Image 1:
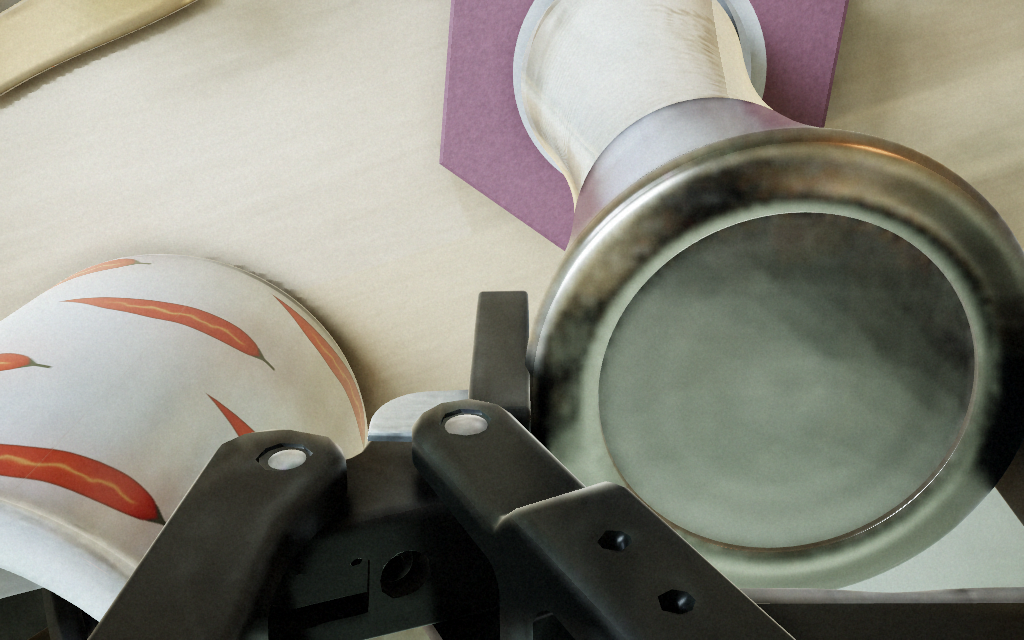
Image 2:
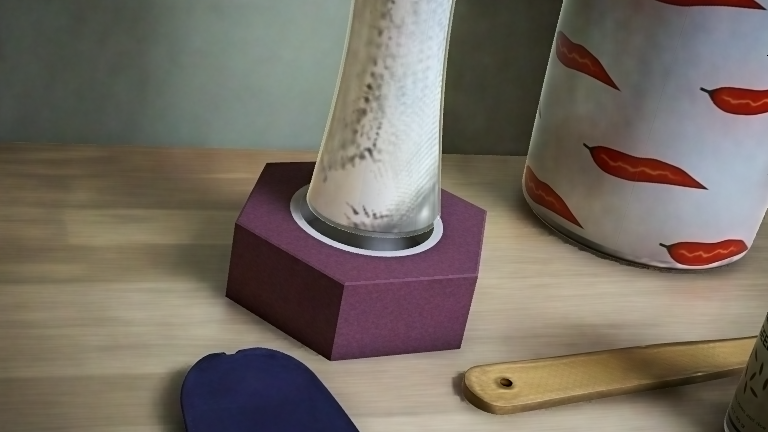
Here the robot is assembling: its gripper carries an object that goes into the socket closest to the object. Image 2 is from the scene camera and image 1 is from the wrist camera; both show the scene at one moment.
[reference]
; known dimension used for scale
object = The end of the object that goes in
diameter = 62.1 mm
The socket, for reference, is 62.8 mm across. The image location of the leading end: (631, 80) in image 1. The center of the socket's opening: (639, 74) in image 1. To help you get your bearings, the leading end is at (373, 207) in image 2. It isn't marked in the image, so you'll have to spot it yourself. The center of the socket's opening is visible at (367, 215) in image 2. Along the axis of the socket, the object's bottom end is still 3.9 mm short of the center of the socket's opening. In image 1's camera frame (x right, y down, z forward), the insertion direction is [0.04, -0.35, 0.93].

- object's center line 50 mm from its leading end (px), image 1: (653, 123)
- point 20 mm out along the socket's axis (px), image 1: (644, 85)
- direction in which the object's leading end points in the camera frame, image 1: [0.00, -0.40, 0.92]
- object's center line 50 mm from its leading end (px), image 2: (388, 105)
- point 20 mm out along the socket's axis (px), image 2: (374, 176)
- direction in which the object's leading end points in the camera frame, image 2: [-0.13, 0.89, 0.43]
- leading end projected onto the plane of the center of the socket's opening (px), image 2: (371, 214)
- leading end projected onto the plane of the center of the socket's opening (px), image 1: (630, 78)
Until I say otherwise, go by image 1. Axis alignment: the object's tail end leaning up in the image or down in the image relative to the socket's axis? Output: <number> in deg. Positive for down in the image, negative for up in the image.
3
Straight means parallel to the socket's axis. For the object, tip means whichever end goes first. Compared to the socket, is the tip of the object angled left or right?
Left.
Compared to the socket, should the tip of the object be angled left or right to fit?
Right.
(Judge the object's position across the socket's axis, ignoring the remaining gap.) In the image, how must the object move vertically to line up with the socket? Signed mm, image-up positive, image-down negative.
+1.2 mm
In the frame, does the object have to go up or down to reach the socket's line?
It has to go up in the frame.
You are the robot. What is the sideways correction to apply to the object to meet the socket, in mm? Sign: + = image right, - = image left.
+2.2 mm
